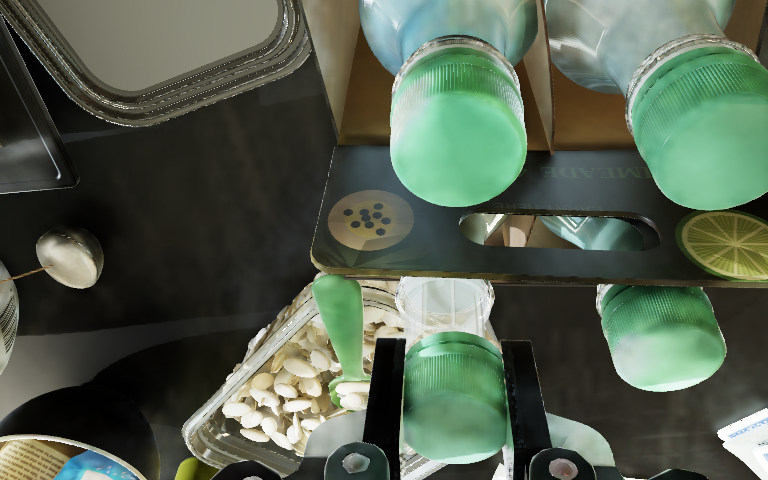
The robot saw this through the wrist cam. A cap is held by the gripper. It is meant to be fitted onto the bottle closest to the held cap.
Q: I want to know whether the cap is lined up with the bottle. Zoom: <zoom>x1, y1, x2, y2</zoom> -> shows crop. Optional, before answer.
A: <zoom>340, 270, 550, 480</zoom>
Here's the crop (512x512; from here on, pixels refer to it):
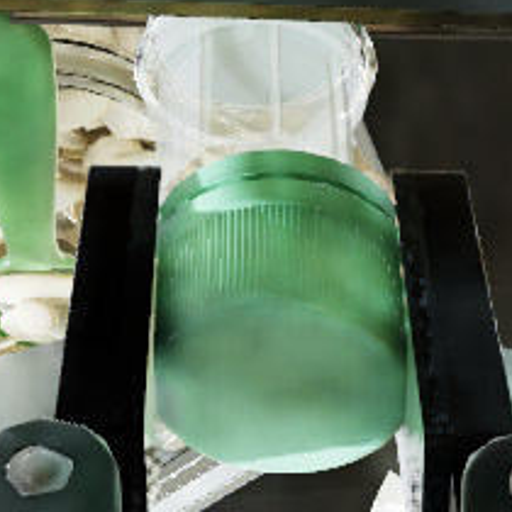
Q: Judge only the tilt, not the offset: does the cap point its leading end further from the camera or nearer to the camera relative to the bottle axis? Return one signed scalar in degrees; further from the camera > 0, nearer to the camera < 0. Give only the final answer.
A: 5
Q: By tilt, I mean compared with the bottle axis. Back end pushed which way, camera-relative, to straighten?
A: Away from the camera.
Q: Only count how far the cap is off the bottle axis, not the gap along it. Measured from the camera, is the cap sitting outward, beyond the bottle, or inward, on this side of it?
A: Outward
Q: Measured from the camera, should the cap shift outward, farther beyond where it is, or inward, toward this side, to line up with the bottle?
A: Inward
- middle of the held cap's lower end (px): (277, 238)
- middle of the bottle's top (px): (255, 197)
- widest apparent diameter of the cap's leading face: 249 px
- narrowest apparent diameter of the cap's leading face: 172 px
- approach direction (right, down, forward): [0.06, -0.65, 0.75]
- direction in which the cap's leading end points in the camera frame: [0.07, -0.59, 0.81]
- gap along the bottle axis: 3 mm
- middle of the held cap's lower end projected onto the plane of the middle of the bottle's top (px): (277, 212)
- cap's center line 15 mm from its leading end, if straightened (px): (281, 368)
